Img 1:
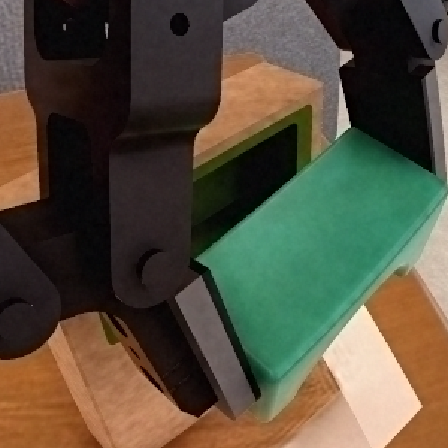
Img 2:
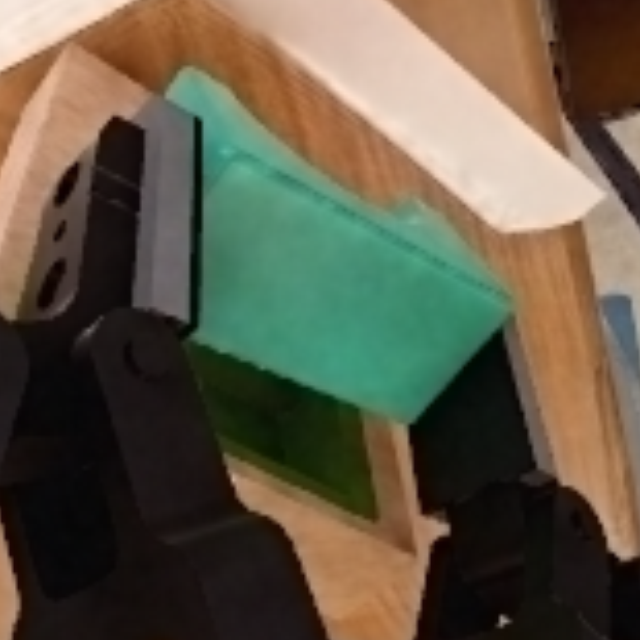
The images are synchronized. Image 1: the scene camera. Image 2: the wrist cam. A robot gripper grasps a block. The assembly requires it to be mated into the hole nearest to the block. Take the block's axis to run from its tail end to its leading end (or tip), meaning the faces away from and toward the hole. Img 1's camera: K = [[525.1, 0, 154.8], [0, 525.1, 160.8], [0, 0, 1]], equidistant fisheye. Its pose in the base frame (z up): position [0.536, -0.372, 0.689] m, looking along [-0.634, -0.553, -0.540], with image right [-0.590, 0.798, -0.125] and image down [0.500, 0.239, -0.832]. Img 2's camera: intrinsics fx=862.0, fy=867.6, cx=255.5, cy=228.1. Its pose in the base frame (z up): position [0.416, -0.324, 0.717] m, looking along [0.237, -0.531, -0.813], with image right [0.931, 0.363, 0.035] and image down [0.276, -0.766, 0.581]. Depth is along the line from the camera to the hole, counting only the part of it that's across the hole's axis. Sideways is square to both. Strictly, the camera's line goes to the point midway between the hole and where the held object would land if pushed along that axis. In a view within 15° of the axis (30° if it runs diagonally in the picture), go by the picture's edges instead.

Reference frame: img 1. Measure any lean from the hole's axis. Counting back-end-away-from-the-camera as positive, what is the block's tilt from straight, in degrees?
9 degrees
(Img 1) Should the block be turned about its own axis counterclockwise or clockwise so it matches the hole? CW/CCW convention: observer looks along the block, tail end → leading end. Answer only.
clockwise
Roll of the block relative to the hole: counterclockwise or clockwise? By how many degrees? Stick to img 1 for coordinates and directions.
counterclockwise, 9°
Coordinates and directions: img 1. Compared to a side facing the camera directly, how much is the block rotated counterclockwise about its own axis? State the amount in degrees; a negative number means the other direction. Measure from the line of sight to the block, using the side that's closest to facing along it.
-29
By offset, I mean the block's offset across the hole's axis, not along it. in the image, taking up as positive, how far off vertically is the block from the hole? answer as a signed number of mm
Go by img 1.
+4 mm
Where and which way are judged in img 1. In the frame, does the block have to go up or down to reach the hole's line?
It has to go down in the frame.
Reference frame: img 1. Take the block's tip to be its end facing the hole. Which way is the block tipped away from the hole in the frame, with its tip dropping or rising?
rising
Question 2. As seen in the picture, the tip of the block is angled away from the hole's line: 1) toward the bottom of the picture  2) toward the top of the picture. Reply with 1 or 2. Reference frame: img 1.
2
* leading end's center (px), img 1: (267, 232)
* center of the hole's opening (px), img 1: (217, 221)
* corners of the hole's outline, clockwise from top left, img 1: (104, 232), (297, 120), (295, 212), (128, 327)
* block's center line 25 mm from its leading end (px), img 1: (351, 297)
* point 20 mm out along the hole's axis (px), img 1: (276, 259)
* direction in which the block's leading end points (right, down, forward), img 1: [-0.64, -0.50, 0.59]
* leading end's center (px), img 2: (252, 321)
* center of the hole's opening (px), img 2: (212, 364)
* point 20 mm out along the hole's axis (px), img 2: (281, 294)
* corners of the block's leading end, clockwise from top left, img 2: (87, 205), (350, 326), (410, 432), (109, 313)
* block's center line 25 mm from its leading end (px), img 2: (341, 206)
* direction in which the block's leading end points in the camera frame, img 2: [-0.57, 0.76, 0.30]
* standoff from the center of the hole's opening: 15 mm
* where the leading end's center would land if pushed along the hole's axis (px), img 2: (201, 372)
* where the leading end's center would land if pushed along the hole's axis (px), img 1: (223, 206)
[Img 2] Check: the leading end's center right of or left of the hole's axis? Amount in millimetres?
0 mm
